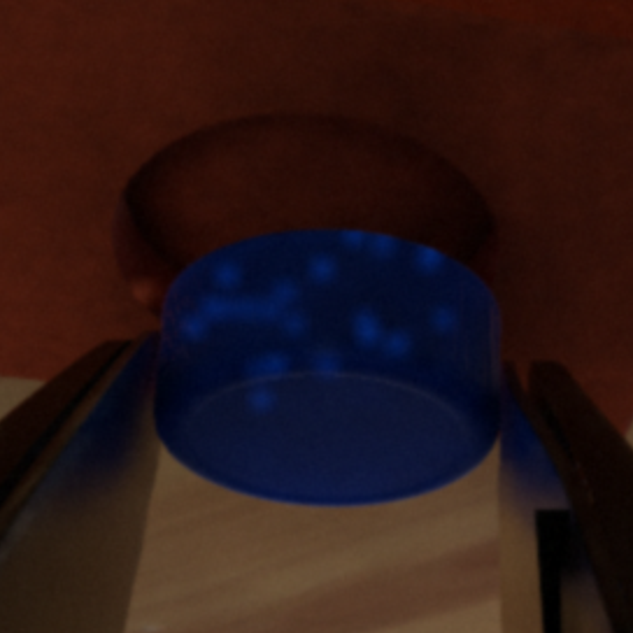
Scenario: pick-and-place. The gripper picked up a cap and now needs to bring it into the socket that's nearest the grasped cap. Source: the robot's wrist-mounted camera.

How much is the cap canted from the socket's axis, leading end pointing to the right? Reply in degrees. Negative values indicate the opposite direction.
-1
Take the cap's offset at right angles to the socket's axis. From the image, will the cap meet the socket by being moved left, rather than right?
Yes
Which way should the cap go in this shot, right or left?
It should go left.
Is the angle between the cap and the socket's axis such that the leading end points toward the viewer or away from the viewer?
Toward
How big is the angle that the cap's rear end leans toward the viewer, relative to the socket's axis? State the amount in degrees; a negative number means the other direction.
-9
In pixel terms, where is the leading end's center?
(332, 321)
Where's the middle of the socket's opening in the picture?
(306, 252)
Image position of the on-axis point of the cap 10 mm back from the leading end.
(328, 421)
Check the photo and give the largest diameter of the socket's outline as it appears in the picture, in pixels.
388 px
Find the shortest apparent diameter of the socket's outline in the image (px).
256 px
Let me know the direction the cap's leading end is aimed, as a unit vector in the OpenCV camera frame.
[-0.01, -0.81, 0.58]
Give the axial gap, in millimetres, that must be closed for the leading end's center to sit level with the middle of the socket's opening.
8.3 mm
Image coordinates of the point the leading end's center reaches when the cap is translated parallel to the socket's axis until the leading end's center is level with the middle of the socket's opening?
(337, 253)
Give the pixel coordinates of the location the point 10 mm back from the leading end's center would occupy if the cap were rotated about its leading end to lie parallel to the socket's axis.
(326, 411)
